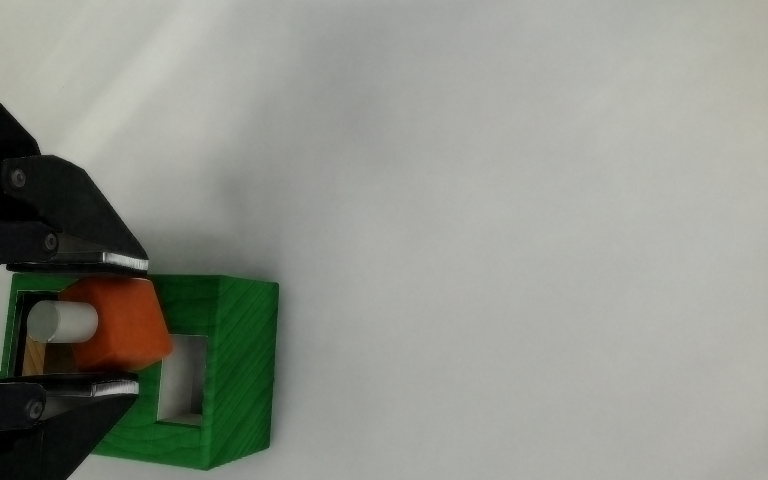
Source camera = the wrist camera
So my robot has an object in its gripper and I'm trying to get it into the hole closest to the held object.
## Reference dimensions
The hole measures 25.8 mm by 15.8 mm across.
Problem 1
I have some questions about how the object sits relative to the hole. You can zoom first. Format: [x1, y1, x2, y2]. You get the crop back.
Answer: [0, 110, 370, 480]
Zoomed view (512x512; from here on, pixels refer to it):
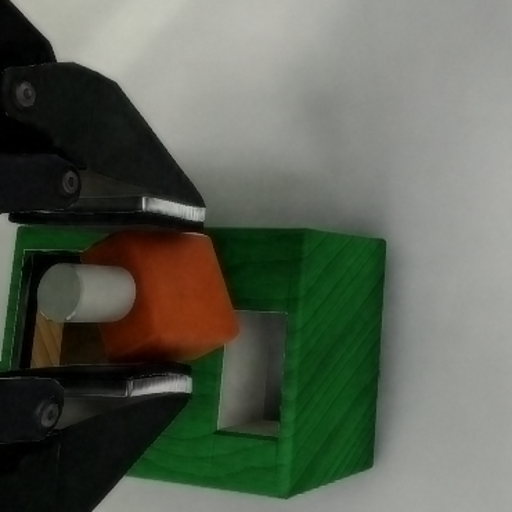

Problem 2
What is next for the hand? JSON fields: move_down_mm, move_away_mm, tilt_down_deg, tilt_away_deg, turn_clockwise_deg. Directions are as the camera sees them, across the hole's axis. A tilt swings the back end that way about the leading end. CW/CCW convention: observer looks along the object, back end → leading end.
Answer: {"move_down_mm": 16.5, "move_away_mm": -4.2, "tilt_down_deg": 0, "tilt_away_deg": 3, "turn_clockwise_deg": 27}

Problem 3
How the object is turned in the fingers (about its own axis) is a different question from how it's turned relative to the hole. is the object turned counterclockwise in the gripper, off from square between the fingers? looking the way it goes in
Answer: yes

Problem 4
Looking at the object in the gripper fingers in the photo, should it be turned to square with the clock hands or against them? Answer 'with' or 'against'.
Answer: with

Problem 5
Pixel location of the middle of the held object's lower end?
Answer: (204, 295)

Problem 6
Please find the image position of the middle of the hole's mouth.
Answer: (249, 371)

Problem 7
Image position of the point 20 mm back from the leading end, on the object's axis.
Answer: (131, 294)

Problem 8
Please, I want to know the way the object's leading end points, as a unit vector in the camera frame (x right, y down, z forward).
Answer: [0.30, 0.15, 0.94]

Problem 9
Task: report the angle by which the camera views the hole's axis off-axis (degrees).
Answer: 39

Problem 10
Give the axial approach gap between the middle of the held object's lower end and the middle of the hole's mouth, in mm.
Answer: 9.5

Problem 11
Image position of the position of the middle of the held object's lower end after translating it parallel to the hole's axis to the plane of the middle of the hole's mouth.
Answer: (235, 296)

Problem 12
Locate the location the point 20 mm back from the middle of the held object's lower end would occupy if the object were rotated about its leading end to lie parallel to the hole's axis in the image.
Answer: (127, 294)
